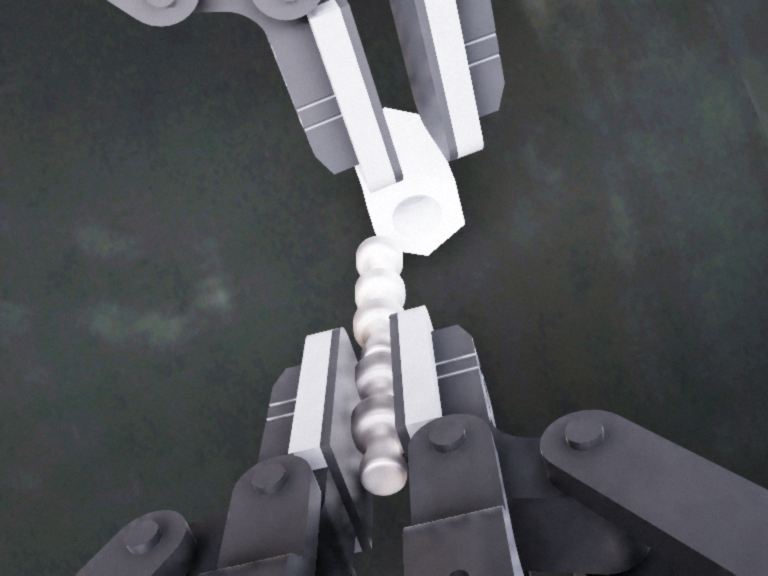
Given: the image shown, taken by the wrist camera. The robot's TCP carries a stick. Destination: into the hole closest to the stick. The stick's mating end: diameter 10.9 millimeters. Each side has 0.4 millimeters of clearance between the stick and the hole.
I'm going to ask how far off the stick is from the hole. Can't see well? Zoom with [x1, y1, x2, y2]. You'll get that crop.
[250, 140, 490, 380]
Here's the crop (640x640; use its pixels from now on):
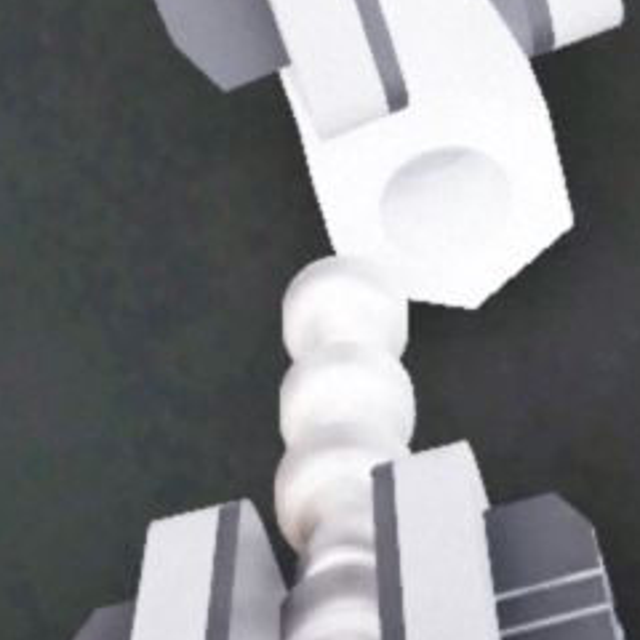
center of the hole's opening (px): x=445, y=204
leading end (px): x=345, y=309
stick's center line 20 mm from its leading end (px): x=347, y=420
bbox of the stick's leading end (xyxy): [282, 252, 407, 364]
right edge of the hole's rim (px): x=511, y=185
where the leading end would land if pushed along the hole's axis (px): x=340, y=290
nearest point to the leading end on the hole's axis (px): x=451, y=222

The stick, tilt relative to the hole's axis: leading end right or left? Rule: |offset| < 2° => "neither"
right

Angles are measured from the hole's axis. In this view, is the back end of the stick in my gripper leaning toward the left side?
Yes

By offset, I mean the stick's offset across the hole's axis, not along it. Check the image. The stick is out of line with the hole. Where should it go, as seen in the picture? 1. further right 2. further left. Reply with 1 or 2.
1

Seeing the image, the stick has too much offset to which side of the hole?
The left

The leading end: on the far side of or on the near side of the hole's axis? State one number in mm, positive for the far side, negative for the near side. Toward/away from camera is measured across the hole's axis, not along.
5.9

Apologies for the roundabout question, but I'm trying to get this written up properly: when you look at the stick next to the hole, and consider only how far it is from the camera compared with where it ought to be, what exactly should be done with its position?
Move it closer to the camera

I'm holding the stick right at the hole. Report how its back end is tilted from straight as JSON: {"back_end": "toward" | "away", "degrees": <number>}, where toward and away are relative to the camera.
{"back_end": "toward", "degrees": 11}
